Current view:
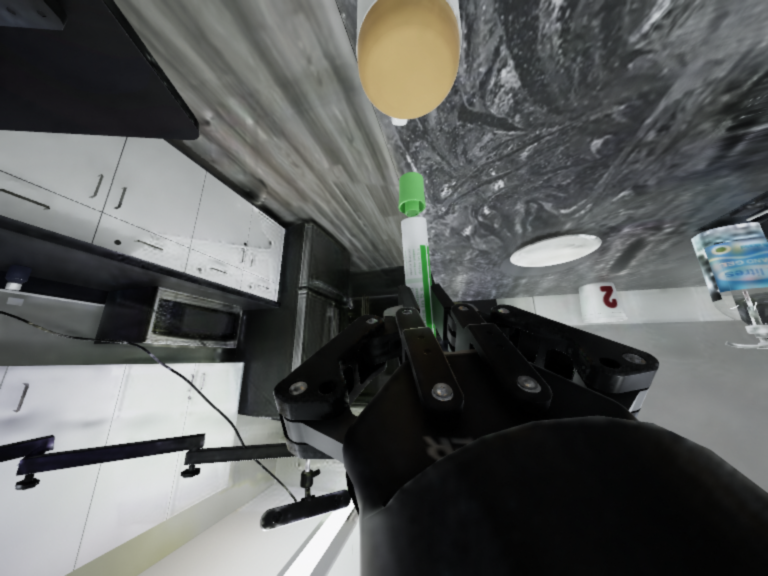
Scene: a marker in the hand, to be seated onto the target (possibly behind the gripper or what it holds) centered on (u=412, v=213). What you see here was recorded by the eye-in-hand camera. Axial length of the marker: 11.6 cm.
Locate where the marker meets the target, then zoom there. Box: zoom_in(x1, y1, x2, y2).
zoom_in(350, 190, 450, 290)
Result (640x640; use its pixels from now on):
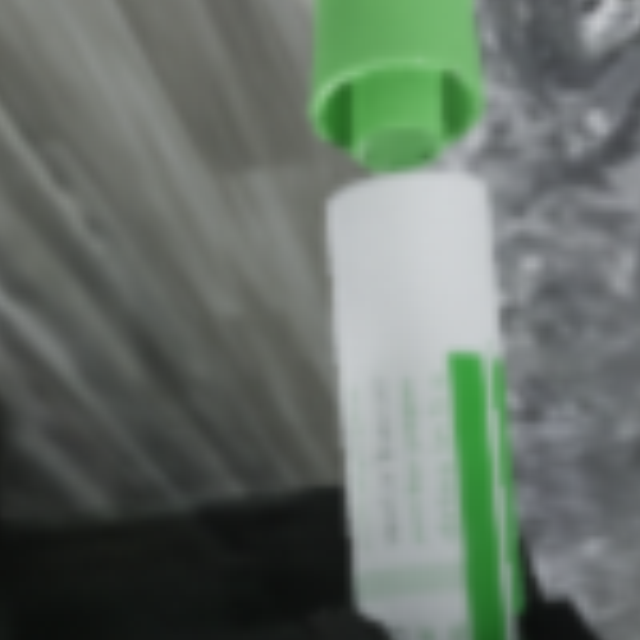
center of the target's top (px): (398, 151)
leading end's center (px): (406, 194)
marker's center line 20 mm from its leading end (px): (421, 380)
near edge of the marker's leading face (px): (406, 168)
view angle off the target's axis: 58.2°
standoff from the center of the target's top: 5.0 mm
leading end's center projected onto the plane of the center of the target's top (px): (404, 152)
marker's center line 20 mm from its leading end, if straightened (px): (412, 368)
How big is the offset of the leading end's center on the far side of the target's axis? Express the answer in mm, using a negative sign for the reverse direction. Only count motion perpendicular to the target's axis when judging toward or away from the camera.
0.2
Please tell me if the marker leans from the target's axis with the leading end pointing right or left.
left
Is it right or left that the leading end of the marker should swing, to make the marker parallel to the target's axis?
right
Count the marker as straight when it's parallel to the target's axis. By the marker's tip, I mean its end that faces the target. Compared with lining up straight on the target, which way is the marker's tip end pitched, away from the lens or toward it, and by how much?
Toward the lens, 12.6°
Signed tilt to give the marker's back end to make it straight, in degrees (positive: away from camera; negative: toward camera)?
-12.6°
